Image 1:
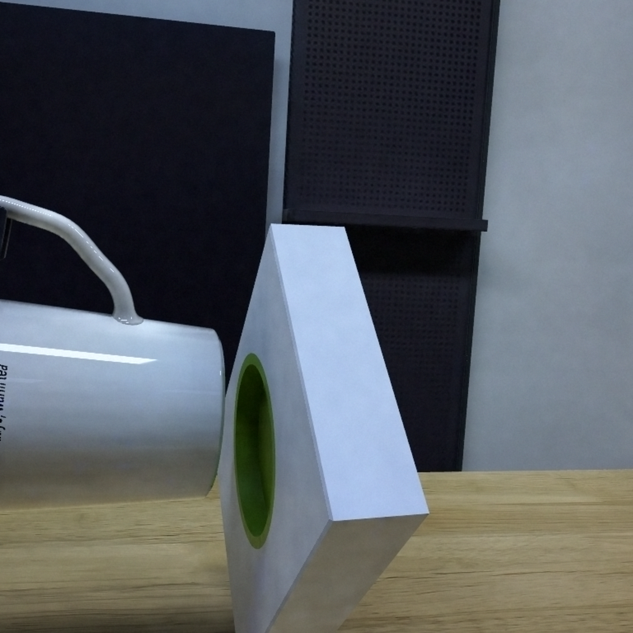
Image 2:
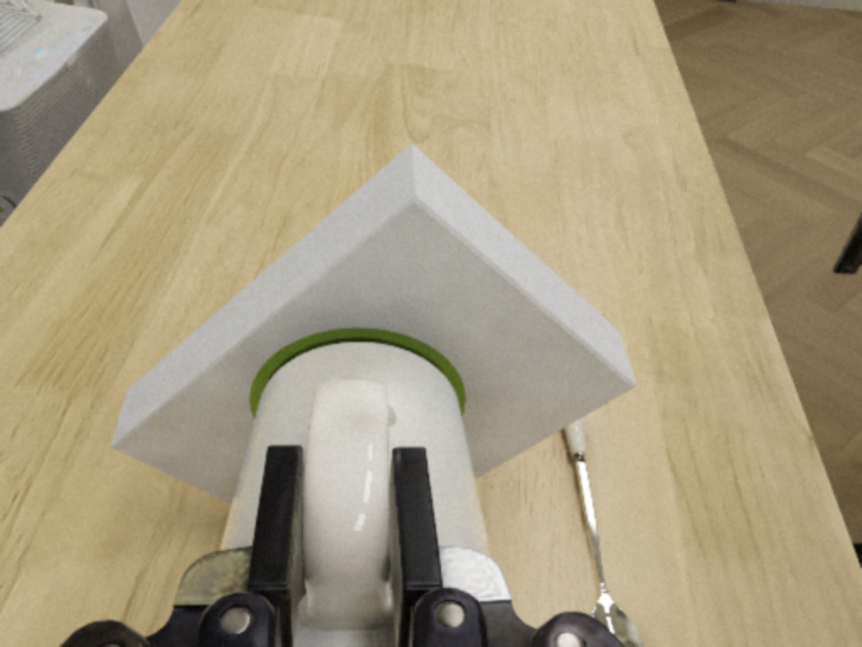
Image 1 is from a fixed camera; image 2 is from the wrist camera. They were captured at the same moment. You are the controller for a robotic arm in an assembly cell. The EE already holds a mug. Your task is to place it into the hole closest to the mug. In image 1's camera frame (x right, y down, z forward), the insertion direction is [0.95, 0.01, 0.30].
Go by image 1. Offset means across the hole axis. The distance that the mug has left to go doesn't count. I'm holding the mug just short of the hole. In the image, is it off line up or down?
up
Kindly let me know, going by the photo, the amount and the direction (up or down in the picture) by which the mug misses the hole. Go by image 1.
Up, 16 mm
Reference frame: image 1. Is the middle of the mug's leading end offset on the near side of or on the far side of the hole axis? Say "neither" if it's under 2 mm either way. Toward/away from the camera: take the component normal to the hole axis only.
near side
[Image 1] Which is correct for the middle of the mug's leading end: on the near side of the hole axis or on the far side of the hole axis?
near side
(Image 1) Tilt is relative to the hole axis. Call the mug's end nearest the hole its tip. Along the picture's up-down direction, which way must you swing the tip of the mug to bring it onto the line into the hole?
Upward
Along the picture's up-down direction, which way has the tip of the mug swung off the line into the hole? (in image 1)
Downward
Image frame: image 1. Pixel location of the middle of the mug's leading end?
[210, 412]
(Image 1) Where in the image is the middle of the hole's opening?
[251, 449]
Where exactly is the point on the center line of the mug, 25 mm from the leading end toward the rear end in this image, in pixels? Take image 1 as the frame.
[147, 410]
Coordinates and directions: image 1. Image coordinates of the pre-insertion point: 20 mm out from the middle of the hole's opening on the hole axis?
[204, 451]
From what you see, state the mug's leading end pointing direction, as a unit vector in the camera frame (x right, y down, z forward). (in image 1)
[0.95, 0.08, 0.30]
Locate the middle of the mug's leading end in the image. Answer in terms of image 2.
[360, 414]
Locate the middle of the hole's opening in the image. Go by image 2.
[358, 405]
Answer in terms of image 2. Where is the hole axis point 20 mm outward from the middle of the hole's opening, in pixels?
[358, 448]
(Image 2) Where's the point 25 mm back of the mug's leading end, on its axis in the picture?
[358, 470]
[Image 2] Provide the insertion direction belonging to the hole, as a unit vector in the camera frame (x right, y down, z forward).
[-0.06, -0.68, 0.73]
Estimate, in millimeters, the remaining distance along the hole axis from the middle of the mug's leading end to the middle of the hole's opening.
18 mm
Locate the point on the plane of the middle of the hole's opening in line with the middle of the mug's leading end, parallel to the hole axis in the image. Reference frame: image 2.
[360, 375]
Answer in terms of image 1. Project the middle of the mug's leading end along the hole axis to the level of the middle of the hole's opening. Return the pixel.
[253, 411]
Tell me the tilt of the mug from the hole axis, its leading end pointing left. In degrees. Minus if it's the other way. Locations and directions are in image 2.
-0.6
